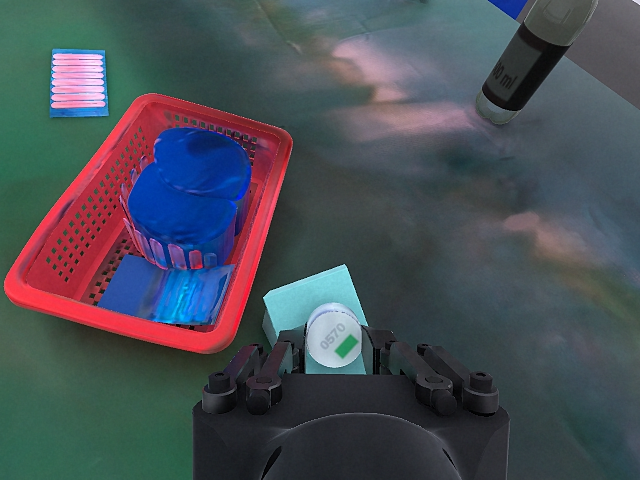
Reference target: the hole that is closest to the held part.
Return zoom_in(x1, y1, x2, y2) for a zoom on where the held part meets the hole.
zoom_in(270, 270, 420, 420)
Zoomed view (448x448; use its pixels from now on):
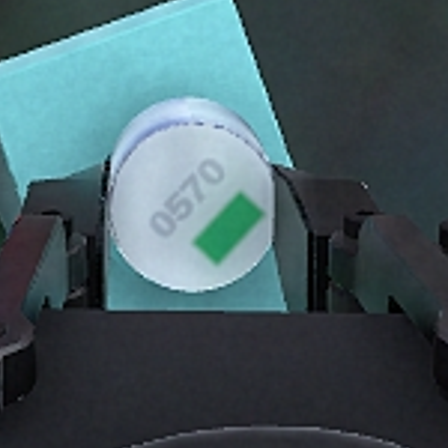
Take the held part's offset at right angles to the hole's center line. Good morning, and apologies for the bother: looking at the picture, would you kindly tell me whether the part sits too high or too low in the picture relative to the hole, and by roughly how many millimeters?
Too high, by 8 mm
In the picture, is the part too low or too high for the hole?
It's too high in the picture.
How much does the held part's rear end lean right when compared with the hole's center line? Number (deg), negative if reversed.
1
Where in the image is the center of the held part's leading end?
[187, 176]
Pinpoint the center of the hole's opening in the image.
[174, 204]
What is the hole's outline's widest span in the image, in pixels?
165
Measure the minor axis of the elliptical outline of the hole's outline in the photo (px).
163
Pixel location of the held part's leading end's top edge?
[187, 96]
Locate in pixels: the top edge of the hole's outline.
[174, 121]
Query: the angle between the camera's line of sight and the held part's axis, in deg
14
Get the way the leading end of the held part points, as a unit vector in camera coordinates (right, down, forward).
[0.00, -0.02, 1.00]
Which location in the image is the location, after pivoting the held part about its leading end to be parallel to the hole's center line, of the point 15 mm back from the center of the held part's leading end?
[189, 195]
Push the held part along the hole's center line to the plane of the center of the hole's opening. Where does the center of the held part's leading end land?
[186, 164]
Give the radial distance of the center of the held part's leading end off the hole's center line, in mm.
9
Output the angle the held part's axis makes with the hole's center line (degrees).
1
